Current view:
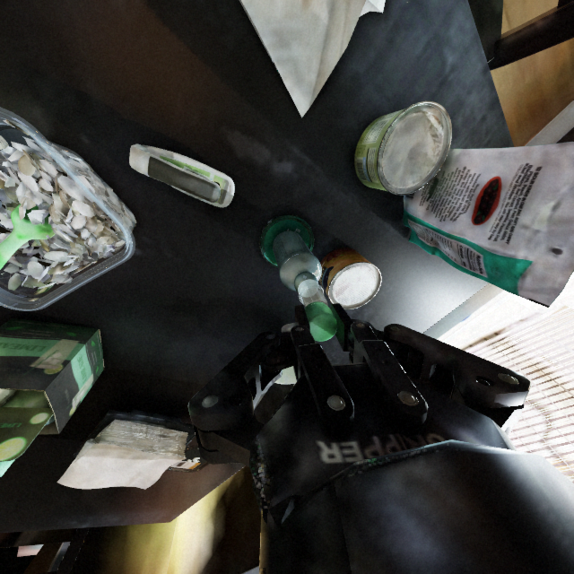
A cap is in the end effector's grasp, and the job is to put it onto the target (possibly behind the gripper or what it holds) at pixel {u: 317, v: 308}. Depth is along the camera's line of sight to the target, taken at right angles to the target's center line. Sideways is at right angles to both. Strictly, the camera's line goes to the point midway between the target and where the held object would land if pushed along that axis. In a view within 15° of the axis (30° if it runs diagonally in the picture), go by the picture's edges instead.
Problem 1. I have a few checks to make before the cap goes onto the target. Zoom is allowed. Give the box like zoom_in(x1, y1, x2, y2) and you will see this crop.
zoom_in(260, 280, 360, 380)
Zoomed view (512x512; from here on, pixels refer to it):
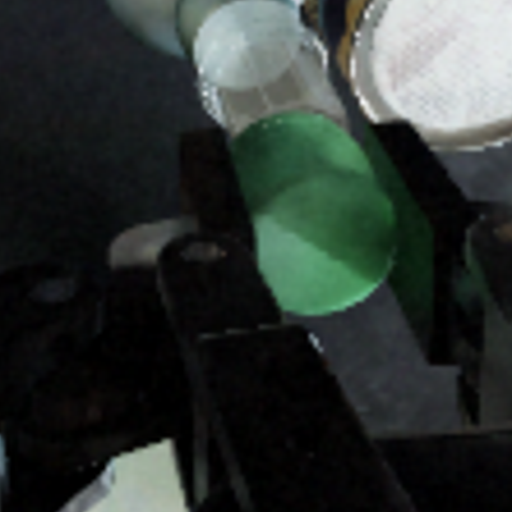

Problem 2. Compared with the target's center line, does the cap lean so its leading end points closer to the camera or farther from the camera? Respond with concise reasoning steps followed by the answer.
Leading end at [289, 179]
20 mm back along its center line: [314, 236]
If it were straight, that would be at [327, 263]
The difference has a component of 25.6 px closer to the camera
At about 4.53 px/mm, that's 25.6 / 4.53 = 5.7 mm
Its tail end leans asin(5.7 / 20) = 17° that way, so its leading end points farther from the camera
=> farther
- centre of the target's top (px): [295, 144]
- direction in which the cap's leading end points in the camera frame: [-0.05, -0.30, 0.95]
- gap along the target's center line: 7.8 mm
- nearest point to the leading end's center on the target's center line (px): [309, 172]
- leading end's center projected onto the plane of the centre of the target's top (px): [276, 150]
